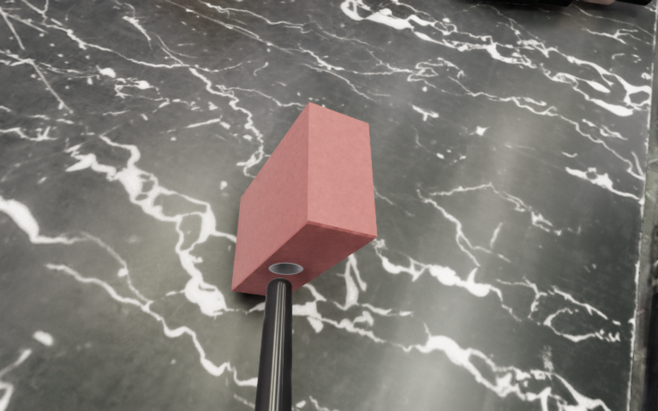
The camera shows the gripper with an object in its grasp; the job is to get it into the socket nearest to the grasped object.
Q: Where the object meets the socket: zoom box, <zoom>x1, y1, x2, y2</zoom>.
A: <zoom>210, 230, 360, 380</zoom>
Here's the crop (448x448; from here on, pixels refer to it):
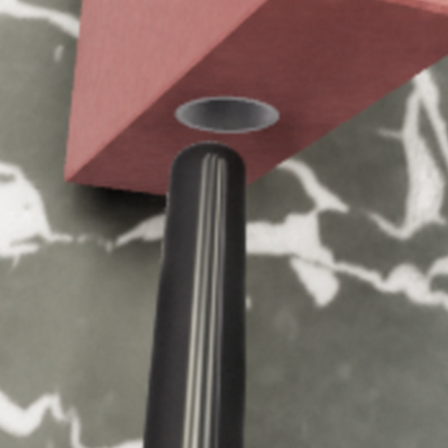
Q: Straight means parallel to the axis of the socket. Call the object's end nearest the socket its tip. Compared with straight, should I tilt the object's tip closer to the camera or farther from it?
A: Closer to the camera.
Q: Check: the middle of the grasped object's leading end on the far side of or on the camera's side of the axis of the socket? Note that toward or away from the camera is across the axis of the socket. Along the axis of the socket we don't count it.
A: camera's side
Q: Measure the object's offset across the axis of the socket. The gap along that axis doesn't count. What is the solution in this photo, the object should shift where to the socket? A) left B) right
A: B
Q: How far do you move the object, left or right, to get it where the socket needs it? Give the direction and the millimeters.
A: 2.0 mm right
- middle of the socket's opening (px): x=227, y=115
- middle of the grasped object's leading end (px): x=209, y=145
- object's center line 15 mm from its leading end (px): x=203, y=268
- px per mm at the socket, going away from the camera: 2.8
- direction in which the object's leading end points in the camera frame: [-0.03, -0.81, 0.59]
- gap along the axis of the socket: 4.7 mm
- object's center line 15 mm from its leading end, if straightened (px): x=203, y=273
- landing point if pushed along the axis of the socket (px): x=211, y=108
